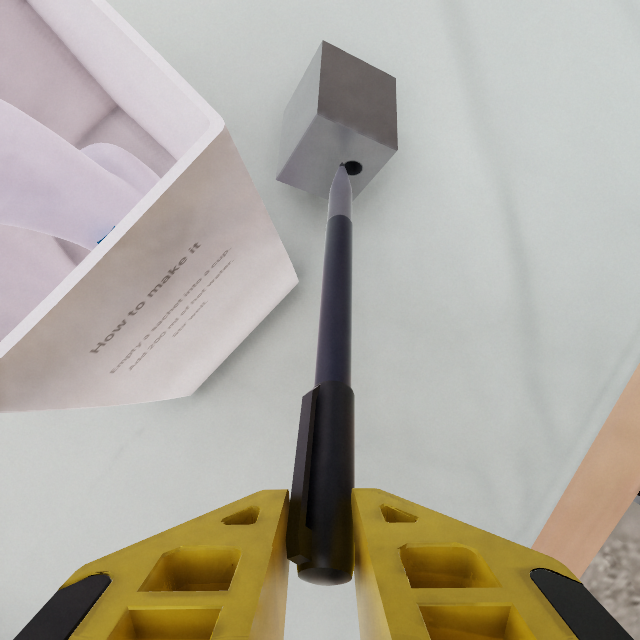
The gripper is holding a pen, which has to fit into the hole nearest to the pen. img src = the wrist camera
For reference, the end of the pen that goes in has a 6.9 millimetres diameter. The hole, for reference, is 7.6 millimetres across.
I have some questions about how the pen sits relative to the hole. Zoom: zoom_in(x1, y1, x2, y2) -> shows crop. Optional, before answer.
zoom_in(310, 130, 430, 250)
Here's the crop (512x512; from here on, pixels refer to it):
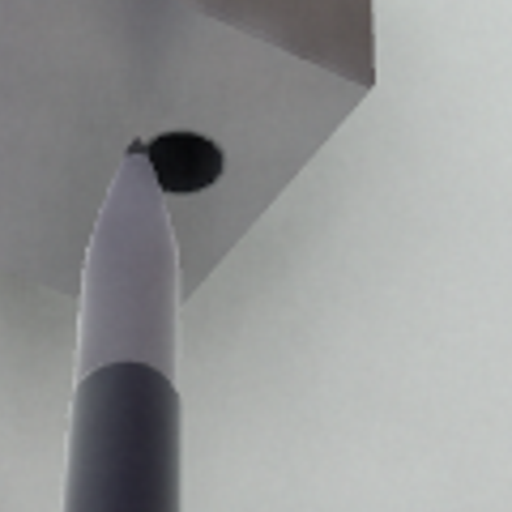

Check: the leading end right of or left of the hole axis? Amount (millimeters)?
left, 4.1 mm

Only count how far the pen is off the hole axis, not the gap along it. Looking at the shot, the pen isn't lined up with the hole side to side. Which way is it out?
Left

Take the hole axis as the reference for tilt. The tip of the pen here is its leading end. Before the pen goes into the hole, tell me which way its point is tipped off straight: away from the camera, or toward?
Away

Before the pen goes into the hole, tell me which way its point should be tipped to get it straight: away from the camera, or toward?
Toward

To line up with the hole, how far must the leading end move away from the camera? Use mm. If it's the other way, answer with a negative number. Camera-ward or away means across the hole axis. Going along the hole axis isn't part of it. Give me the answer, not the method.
5.6

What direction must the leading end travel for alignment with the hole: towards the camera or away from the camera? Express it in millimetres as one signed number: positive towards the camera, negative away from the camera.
-5.6
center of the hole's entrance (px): (181, 163)
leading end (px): (137, 141)
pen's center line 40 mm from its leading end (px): (124, 396)
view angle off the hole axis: 46 degrees
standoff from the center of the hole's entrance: 2.9 mm
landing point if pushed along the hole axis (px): (138, 117)
